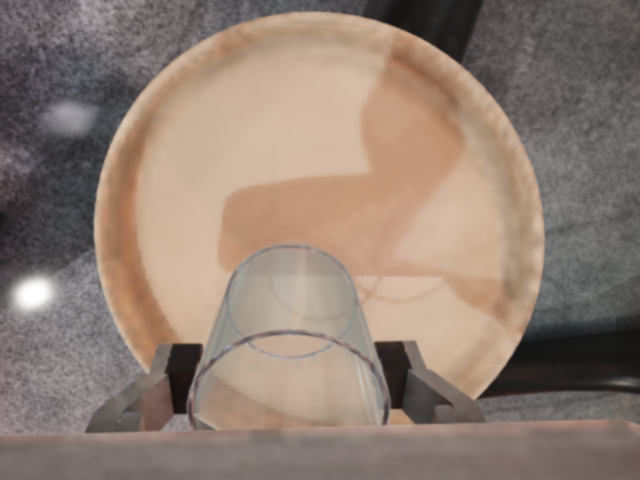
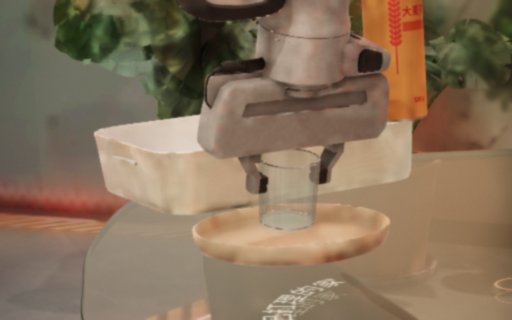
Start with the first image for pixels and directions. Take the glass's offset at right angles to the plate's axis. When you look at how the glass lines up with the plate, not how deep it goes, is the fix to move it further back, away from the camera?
No

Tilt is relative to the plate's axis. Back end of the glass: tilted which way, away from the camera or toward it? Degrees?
Away from the camera, 9.6°

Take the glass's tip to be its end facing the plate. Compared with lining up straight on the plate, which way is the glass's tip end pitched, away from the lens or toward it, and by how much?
Toward the lens, 9.6°

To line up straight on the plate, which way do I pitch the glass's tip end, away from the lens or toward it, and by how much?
Away from the lens, 9.6°

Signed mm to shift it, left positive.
-15.7 mm

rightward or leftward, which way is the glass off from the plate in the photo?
leftward
